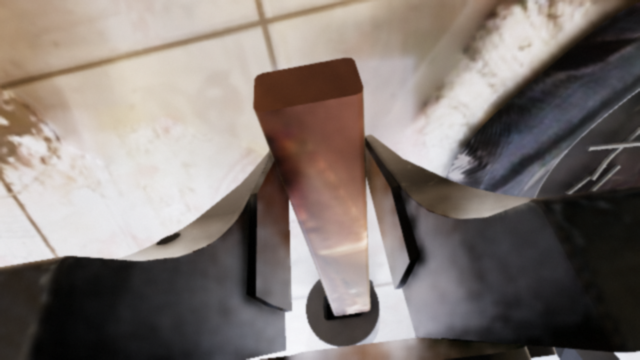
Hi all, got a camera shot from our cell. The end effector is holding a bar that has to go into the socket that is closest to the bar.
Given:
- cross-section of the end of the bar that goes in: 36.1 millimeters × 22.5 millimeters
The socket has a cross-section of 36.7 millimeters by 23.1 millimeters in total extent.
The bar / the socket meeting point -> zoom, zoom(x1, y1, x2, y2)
zoom(290, 250, 400, 360)
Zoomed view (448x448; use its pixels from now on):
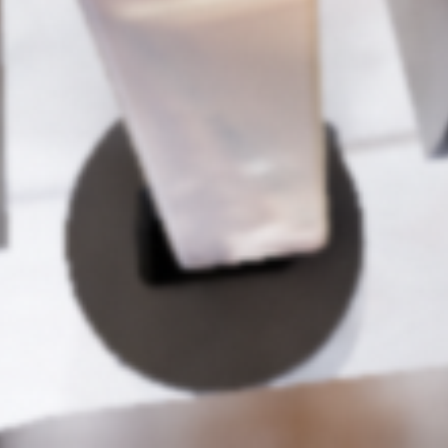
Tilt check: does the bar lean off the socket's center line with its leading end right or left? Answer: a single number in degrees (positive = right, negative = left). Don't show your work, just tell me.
-1
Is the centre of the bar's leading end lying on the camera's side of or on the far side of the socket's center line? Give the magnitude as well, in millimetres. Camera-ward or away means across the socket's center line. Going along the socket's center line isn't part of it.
far side, 0.9 mm
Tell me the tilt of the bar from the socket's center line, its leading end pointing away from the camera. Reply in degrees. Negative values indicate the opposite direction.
+1
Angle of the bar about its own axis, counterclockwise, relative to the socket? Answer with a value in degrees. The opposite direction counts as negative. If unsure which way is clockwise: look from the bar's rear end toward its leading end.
+2
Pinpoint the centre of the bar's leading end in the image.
[246, 210]
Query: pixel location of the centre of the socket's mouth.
[211, 227]
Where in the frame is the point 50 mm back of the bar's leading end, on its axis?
[231, 139]
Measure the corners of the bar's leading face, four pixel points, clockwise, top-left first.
[165, 176], [311, 152], [330, 247], [177, 271]
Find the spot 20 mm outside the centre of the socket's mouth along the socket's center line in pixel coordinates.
[202, 201]
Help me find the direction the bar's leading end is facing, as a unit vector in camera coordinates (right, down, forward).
[0.14, 0.60, 0.79]
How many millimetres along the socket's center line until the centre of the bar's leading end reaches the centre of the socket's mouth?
Hard to tell from this far: roughly 0 to 26 mm. A closer look would help.
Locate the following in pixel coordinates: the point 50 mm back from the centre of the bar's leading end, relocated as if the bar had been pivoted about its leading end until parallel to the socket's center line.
[225, 136]
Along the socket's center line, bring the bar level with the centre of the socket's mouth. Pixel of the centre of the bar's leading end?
[246, 212]
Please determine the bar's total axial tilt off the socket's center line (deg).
2 degrees
